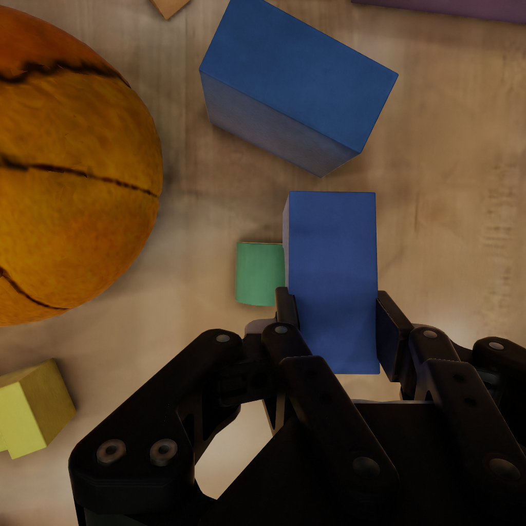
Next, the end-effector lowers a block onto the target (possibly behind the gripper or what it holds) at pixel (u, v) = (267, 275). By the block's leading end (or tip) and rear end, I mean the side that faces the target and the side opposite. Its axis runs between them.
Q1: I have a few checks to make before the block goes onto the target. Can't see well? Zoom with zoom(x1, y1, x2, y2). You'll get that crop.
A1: zoom(200, 150, 450, 400)
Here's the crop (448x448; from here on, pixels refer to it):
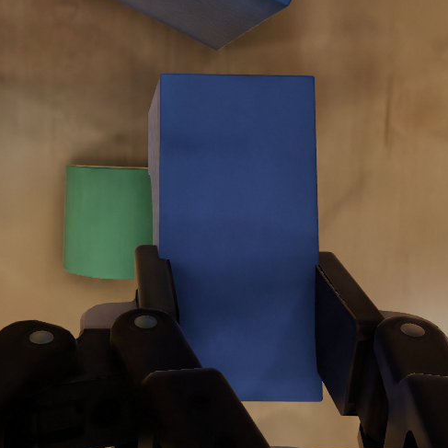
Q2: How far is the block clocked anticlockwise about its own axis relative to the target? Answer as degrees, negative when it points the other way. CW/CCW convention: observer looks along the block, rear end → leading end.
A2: 0
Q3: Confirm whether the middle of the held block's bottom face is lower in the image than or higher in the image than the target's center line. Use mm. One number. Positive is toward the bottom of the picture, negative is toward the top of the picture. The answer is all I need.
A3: 2.3
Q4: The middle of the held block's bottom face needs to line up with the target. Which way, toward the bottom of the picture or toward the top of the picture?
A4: up
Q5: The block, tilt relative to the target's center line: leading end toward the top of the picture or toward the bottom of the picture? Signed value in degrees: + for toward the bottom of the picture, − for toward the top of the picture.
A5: 11
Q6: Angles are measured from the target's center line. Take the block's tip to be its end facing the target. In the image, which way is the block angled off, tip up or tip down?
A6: Tip down
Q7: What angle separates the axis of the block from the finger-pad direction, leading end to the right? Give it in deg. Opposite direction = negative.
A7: 0
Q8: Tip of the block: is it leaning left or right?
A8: Right.
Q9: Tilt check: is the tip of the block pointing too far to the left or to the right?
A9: right
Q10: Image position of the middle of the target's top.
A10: [121, 224]
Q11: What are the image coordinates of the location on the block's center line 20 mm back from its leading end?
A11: [225, 238]
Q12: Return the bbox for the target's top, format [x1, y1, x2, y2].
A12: [102, 168, 141, 279]
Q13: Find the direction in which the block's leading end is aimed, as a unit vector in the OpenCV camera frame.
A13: [-0.03, 0.11, 0.99]
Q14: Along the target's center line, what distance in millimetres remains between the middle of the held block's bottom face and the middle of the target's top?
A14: Can't tell exactly when looking along the axis: about 20 to 42 mm. A side view would help.
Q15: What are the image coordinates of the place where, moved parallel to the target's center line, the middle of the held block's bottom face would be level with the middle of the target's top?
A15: [194, 231]
